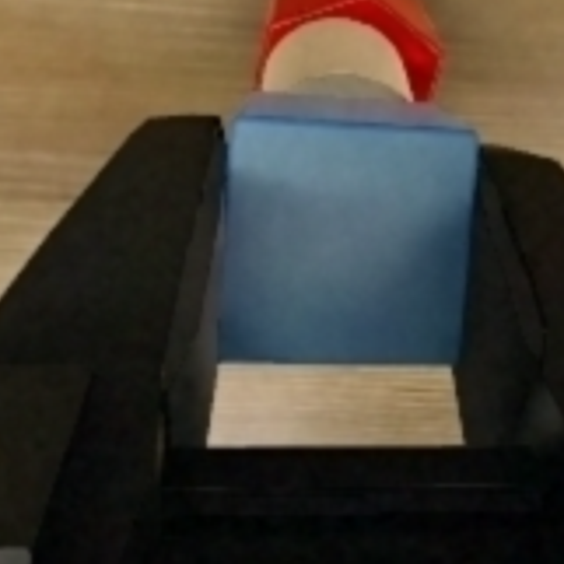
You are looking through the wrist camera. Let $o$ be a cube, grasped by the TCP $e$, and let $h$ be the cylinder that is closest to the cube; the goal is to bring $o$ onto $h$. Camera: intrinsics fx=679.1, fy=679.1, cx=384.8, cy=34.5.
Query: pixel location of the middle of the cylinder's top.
[339, 153]
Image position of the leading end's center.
[336, 185]
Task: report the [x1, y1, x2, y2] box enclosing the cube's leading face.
[235, 89, 435, 277]
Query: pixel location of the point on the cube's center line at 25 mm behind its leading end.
[348, 235]
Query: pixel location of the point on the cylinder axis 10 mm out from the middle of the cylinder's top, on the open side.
[342, 185]
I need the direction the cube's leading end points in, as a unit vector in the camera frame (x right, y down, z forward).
[-0.12, -0.02, 0.99]
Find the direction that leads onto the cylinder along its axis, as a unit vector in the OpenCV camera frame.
[-0.10, -0.33, 0.94]
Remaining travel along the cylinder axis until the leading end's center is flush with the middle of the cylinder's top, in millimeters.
9.6 mm
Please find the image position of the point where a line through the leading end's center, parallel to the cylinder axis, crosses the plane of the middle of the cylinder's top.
[334, 154]
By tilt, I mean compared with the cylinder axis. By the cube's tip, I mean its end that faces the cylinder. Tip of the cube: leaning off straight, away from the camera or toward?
Away
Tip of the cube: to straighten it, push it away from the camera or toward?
Toward
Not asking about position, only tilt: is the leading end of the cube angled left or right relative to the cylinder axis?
Left
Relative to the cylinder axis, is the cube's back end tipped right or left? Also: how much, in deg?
Right, 2 deg
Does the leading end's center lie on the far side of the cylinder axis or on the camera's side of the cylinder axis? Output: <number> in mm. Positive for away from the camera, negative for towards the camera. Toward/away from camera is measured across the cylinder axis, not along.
0.2
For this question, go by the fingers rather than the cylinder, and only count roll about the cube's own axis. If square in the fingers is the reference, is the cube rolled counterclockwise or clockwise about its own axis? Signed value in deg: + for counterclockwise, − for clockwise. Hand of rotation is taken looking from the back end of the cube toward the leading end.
-1
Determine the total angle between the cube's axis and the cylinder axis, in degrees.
19 deg
